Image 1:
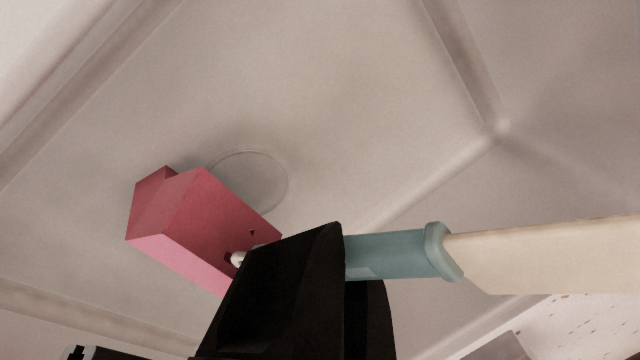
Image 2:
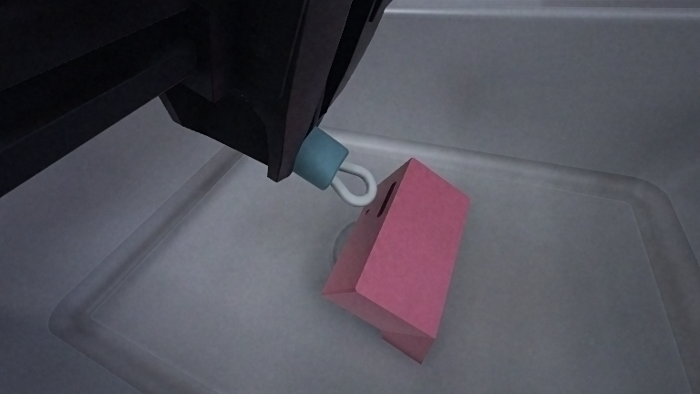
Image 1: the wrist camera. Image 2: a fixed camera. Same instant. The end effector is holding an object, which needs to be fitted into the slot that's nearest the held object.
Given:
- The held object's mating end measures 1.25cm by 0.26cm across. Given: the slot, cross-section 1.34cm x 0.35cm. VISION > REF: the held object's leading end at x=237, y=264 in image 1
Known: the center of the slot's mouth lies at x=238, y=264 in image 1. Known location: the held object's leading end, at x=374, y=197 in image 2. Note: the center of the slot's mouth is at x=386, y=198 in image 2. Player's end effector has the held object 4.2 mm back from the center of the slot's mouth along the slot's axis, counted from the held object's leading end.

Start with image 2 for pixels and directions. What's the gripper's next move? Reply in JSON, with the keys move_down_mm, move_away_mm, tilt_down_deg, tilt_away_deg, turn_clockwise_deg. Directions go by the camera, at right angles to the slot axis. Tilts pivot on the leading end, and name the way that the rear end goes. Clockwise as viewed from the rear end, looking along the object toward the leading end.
{"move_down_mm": -1.7, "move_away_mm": 3.6, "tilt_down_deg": 0, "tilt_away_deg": 1, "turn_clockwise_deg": 1}
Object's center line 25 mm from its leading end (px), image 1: x=291, y=260
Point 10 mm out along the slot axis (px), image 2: x=359, y=180
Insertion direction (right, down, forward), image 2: [0.82, 0.55, 0.15]
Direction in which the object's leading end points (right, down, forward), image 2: [0.82, 0.55, 0.17]
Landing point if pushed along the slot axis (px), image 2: x=386, y=205
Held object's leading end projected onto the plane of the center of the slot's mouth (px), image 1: x=229, y=264
